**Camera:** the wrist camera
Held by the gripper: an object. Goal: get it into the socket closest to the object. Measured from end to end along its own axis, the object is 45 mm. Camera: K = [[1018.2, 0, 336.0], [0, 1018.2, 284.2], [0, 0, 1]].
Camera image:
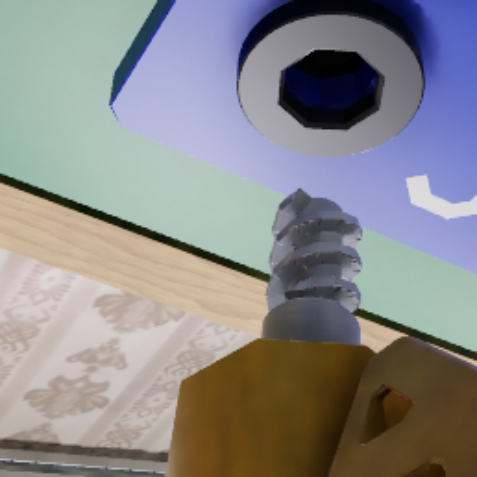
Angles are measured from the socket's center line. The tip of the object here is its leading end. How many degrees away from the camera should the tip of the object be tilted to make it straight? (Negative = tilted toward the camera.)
-4°
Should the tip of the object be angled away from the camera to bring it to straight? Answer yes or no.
no
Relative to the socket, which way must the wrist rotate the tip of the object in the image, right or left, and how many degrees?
Left, 4 degrees
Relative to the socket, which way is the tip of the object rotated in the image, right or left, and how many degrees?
Right, 4 degrees
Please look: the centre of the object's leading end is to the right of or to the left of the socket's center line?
Left
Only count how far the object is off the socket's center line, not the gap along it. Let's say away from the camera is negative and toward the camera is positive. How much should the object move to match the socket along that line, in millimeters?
+1.7 mm
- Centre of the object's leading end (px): [318, 214]
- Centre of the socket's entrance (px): [331, 90]
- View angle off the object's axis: 44°
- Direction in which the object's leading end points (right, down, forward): [0.03, -0.74, 0.67]
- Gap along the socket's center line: 19.6 mm
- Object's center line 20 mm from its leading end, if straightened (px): [323, 355]
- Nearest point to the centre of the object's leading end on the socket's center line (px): [336, 203]
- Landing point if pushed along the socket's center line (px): [314, 102]
